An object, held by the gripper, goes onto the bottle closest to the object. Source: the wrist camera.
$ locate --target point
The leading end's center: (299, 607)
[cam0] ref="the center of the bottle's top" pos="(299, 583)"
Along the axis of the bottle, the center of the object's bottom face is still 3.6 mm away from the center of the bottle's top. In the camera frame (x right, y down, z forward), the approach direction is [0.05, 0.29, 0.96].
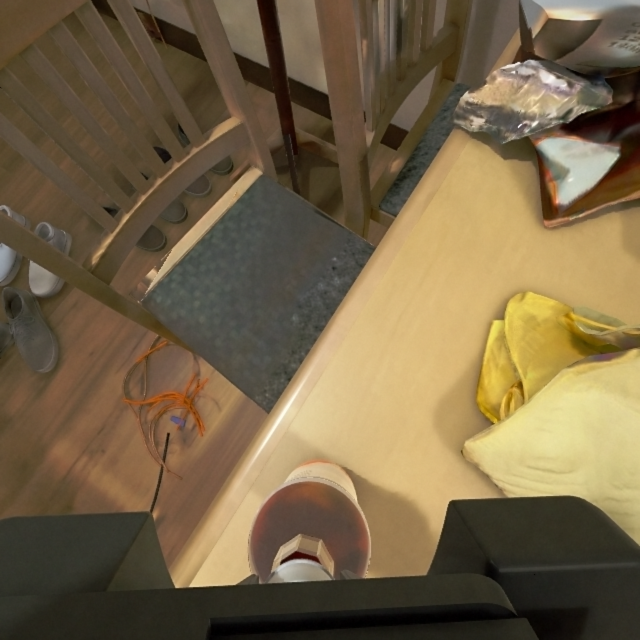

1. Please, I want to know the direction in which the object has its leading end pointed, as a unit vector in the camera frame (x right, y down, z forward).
[-0.05, 0.32, 0.95]

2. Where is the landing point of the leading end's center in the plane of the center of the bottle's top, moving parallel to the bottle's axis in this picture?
(300, 603)

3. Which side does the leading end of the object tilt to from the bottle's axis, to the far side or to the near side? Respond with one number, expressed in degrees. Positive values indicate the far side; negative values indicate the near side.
+3

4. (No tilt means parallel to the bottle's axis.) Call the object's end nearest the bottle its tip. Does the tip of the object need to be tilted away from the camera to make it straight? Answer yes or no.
no

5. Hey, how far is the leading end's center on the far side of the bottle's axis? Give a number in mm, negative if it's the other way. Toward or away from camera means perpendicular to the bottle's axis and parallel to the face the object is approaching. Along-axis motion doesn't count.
+6.1

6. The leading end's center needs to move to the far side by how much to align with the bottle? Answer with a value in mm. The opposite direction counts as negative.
-6.1
